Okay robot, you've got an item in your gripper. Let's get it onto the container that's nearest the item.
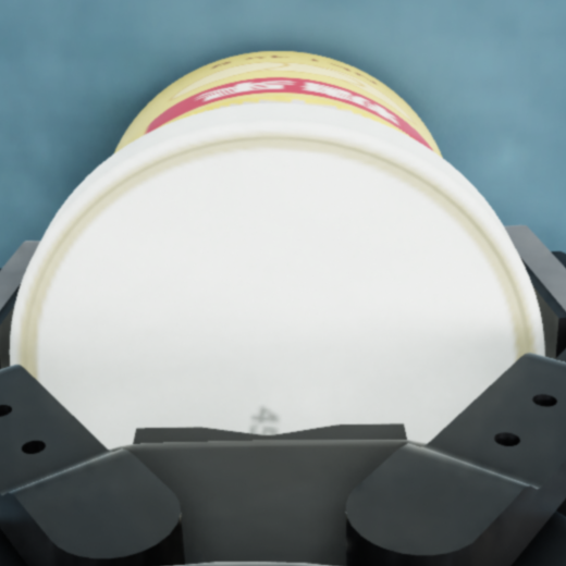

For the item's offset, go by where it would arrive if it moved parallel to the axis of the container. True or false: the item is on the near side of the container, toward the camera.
True
